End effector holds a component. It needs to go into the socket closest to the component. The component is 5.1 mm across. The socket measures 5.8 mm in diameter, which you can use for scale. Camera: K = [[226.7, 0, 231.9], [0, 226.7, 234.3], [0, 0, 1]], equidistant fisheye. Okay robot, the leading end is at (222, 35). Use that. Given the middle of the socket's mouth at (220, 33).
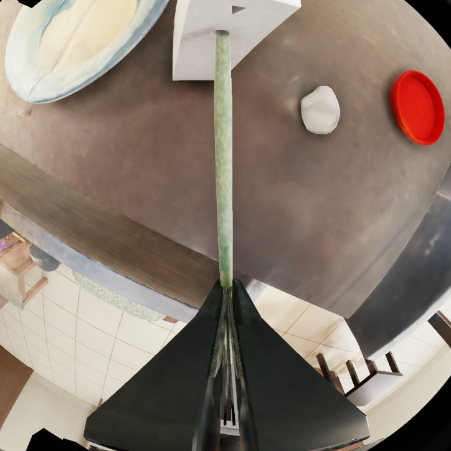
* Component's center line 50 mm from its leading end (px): (224, 192)
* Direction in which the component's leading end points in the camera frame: [0.00, -0.86, -0.51]
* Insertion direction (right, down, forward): [-0.02, -0.93, -0.37]
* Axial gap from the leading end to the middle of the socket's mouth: 3.1 mm
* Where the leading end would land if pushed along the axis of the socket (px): (222, 27)

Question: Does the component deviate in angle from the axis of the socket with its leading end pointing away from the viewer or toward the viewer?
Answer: Toward

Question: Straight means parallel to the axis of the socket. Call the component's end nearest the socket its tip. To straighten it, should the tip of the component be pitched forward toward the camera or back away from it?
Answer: The tip should be pitched back away from the camera.

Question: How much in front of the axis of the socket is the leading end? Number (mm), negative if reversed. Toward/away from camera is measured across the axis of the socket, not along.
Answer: 4.6
